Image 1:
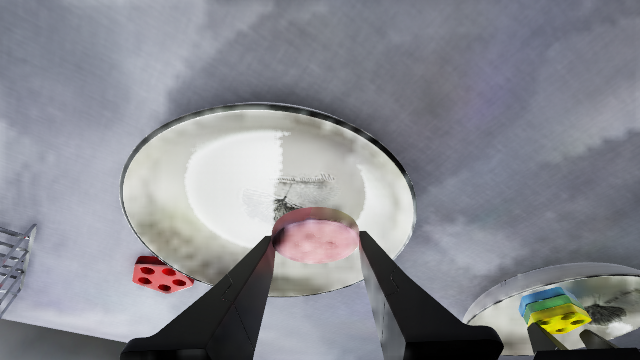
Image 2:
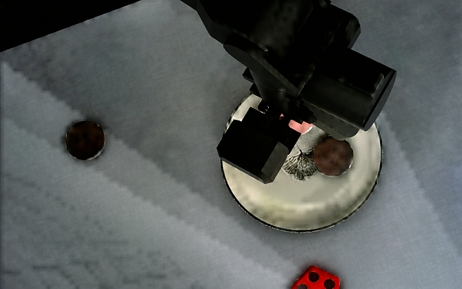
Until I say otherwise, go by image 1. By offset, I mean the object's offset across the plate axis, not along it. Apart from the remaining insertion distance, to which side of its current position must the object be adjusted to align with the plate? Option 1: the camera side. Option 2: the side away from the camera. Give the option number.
2

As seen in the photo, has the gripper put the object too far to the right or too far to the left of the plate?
It has put it too far to the right.

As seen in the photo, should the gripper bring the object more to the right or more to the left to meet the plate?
It should bring it more to the left.

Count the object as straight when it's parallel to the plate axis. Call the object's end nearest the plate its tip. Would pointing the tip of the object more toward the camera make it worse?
Yes
